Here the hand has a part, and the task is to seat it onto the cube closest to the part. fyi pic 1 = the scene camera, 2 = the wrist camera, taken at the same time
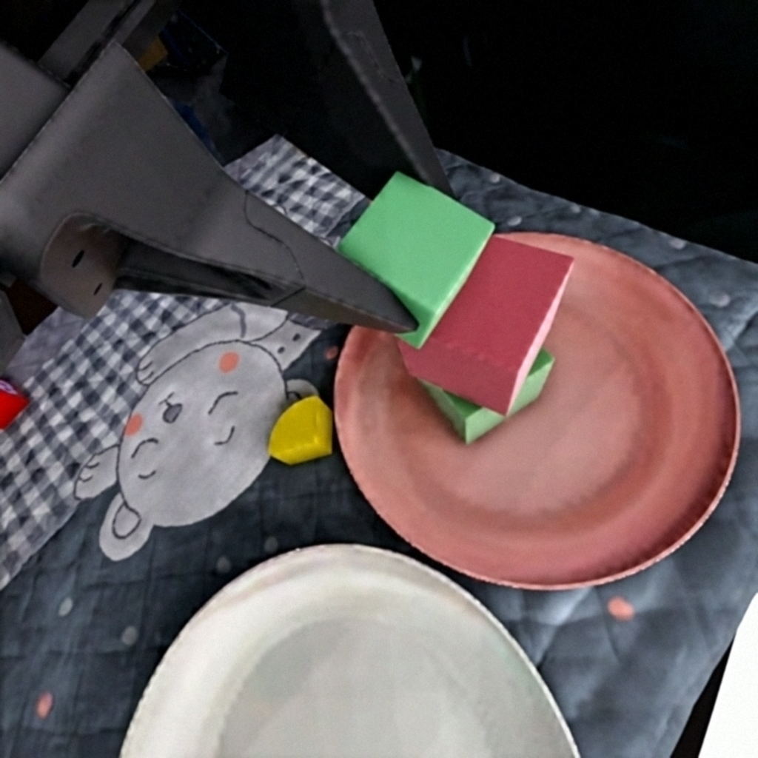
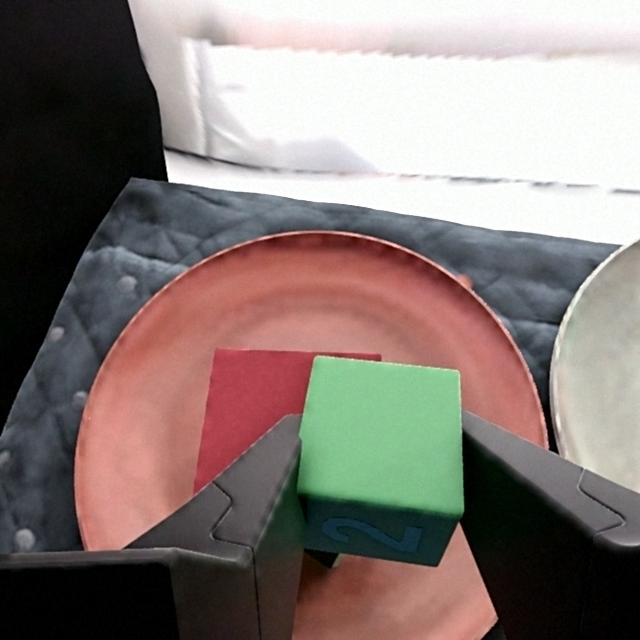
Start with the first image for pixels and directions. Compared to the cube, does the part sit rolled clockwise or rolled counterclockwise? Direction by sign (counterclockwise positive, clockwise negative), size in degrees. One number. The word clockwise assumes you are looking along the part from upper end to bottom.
-4
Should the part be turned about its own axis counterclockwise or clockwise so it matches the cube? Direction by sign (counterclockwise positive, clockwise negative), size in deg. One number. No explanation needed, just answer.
4
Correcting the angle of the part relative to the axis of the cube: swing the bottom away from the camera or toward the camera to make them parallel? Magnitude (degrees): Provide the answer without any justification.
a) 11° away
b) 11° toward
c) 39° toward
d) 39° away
b
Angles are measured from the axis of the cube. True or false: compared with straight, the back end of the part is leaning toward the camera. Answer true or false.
true
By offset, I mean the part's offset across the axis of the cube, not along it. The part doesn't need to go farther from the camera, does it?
Yes, it does.
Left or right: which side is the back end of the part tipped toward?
Right
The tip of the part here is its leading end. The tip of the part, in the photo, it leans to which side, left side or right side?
left
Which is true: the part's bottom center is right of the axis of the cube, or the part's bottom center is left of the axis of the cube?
Left
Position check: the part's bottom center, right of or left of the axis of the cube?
Left
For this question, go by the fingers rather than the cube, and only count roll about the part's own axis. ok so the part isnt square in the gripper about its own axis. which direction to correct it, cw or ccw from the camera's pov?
ccw
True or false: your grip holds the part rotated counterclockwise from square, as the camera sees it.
False
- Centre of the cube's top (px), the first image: (480,288)
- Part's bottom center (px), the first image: (404,290)
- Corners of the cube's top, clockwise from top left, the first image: (449,222), (576,255), (519,371), (388,319)
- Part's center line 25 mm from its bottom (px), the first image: (414,245)
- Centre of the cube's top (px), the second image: (289,435)
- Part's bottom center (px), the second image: (373,491)
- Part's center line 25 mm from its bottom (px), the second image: (379,434)
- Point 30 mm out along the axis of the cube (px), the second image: (270,408)
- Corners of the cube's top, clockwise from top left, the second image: (213,346), (382,352), (379,540), (185,526)
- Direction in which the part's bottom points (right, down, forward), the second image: [0.03, 0.66, 0.75]
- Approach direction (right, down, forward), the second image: [0.08, 0.40, 0.91]
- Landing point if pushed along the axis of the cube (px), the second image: (372,499)
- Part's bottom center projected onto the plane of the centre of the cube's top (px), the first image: (413,324)
